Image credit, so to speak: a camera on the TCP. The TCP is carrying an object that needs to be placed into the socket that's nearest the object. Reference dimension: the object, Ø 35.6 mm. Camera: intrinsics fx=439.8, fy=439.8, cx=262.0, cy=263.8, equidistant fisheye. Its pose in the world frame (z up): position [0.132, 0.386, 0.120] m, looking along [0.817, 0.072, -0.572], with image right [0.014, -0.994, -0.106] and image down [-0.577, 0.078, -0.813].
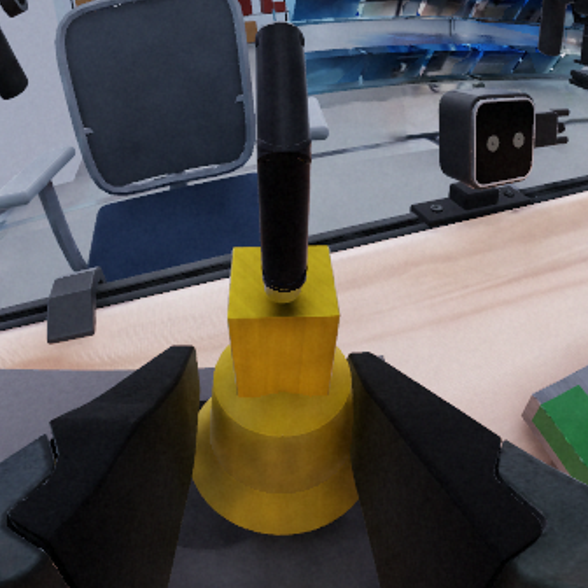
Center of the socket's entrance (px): [206, 467]
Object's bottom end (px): [281, 445]
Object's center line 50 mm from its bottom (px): [281, 228]
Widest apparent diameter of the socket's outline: 173 px
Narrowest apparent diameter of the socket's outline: 147 px
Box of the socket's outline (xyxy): [124, 399, 295, 549]
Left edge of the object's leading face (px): [189, 467]
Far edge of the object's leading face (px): [257, 372]
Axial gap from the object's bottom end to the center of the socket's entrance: 8.9 mm
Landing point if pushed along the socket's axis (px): [284, 466]
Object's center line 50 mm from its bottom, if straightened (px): [247, 205]

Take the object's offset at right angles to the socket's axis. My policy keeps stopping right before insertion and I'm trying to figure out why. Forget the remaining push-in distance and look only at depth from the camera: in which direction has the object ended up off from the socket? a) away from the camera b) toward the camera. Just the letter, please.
b

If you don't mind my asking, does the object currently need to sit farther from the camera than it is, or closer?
farther

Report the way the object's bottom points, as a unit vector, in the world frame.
[0.10, 0.07, -0.99]

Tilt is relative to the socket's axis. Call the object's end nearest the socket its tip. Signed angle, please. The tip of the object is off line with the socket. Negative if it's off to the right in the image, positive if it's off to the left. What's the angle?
3°

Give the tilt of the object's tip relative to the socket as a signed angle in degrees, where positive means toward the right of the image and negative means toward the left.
-3°

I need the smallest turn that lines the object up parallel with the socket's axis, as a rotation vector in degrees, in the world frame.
[-4, 6, 0]

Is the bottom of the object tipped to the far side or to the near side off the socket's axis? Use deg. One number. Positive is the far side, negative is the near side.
7

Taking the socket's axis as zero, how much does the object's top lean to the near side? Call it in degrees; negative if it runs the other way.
7

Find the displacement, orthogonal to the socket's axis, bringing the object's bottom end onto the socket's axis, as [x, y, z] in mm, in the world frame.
[0.3, 16.2, 0.0]

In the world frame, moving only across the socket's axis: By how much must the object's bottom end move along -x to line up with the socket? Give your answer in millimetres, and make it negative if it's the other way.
-0.3
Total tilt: 7°
